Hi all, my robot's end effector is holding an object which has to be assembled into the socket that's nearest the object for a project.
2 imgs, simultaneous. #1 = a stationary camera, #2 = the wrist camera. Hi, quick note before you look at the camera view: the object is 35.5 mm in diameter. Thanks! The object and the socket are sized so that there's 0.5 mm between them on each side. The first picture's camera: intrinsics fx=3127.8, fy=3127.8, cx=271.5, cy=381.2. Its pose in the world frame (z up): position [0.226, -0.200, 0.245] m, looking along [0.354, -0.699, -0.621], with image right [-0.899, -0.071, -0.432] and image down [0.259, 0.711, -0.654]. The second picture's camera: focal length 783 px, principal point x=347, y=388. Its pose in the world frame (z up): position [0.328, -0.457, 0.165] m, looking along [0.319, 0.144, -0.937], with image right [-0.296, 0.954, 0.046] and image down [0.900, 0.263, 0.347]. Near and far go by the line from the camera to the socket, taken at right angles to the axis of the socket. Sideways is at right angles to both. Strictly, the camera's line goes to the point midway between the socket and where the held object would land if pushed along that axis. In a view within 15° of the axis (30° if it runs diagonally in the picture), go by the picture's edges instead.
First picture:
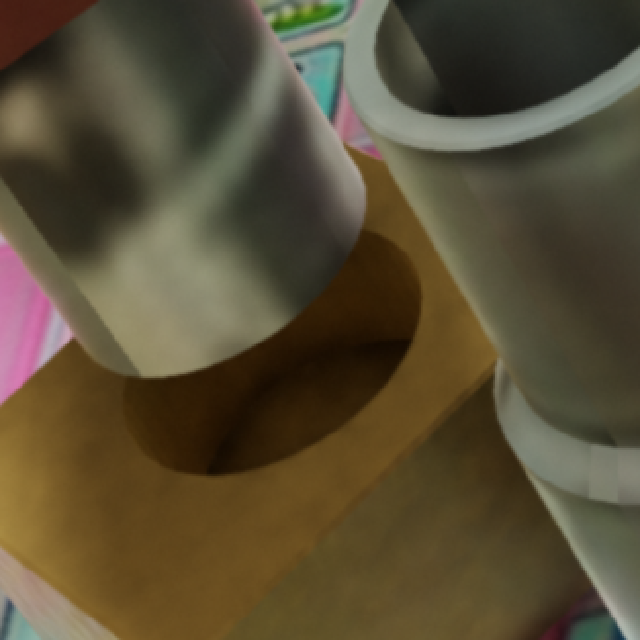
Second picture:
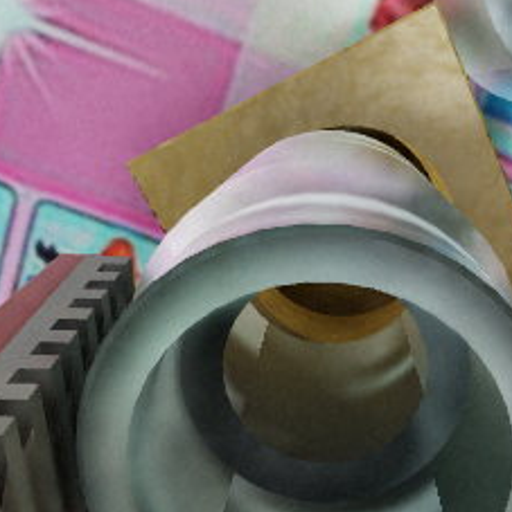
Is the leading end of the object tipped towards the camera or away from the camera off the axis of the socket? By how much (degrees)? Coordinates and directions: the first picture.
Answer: 2 deg towards
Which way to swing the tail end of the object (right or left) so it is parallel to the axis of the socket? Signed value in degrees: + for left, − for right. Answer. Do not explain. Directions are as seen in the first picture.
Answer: 0
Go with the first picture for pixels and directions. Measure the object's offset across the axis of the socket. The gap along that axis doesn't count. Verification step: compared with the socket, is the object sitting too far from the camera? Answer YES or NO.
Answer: YES
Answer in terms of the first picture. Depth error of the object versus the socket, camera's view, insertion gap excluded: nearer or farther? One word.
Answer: farther
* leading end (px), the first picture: x=218, y=255
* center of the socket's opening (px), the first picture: x=270, y=347
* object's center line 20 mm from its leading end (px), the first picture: x=131, y=124
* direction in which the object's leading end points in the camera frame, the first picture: [0.45, 0.67, 0.59]
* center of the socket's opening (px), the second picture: x=348, y=240
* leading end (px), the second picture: x=330, y=252
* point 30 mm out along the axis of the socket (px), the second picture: x=359, y=279
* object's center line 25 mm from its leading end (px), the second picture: x=328, y=291
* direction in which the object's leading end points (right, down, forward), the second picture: [-0.01, -0.36, 0.93]
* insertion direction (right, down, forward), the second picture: [-0.05, -0.35, 0.94]
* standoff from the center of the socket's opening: 11.9 mm
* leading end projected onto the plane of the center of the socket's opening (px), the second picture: x=328, y=239
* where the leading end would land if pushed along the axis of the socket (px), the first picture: x=265, y=328
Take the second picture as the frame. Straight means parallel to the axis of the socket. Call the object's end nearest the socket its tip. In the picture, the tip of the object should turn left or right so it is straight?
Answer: left
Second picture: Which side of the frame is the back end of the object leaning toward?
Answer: Left
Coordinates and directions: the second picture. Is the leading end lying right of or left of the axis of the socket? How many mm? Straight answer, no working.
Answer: 3.4 mm left
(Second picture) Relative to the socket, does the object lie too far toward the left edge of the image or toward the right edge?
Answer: It lies too far toward the left edge.
